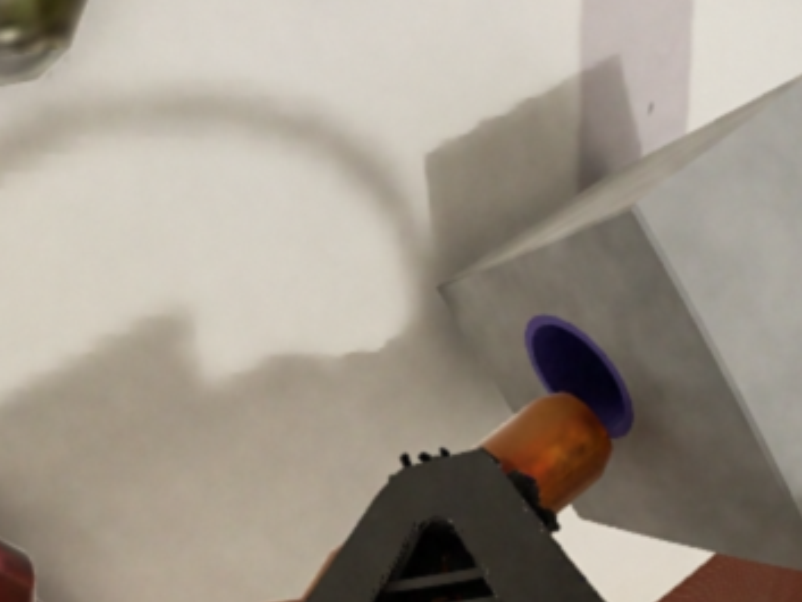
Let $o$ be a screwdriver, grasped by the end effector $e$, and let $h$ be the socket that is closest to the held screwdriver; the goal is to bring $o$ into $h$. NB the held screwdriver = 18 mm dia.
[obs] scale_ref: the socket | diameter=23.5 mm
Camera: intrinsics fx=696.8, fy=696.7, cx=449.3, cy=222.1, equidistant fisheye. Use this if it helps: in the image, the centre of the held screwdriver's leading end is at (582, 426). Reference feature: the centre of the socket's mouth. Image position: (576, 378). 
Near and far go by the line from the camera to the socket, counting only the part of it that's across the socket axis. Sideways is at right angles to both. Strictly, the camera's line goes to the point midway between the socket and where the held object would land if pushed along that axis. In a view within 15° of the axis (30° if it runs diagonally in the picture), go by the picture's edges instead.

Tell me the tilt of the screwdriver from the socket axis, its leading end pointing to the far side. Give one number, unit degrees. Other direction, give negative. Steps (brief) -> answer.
If it were straight, the screwdriver would be seen about 66° from end-on
It's seen about 68° from end-on
Its rear end leans 68 - 66 = 2° to the far side, so its leading end points to the near side
Answer: -2

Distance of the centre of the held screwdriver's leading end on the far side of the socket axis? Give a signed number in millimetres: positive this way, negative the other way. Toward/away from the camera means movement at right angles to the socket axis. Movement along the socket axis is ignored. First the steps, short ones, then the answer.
Leading end at (582, 426), socket at (576, 378)
Gap along the axis ≈ 6.3 mm
Pushed straight in, it lands at (607, 404)
Its miss has a component of 7.5 px to the near side
Scale that way ≈ 2.53 px/mm
Offset = 7.5 / 2.53 = 3.0 mm
Answer: -3.0

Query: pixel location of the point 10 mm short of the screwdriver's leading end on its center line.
(538, 461)

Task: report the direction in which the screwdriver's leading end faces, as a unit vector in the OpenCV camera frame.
[0.78, -0.48, 0.40]

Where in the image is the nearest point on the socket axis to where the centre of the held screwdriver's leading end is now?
(551, 398)
